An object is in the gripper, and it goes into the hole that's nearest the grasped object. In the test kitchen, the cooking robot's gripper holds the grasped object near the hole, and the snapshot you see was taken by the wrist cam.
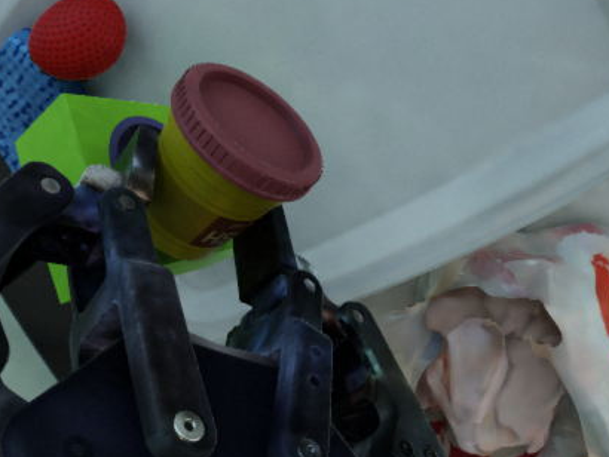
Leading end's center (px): (174, 217)
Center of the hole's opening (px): (160, 171)
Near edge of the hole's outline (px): (128, 189)
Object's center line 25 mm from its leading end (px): (212, 172)
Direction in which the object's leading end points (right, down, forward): [-0.55, 0.67, 0.51]
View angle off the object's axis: 49°
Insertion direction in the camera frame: [-0.72, 0.47, 0.51]
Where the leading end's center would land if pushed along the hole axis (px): (163, 224)
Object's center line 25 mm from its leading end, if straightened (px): (226, 188)
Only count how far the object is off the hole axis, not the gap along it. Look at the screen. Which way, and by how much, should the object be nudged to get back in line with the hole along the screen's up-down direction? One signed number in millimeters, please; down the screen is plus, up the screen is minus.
-17.2 mm
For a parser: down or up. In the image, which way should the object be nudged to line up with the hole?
up
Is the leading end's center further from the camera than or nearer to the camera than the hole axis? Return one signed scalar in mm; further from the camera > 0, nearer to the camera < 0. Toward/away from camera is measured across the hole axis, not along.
-15.3
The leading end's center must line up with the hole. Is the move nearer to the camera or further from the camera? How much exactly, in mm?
15.3 mm further
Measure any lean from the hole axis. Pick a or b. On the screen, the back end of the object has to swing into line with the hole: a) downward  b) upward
a
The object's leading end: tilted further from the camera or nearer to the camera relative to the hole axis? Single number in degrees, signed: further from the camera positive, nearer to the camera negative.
1
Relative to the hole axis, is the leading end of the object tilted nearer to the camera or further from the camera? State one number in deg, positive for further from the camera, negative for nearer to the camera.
1
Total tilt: 15°
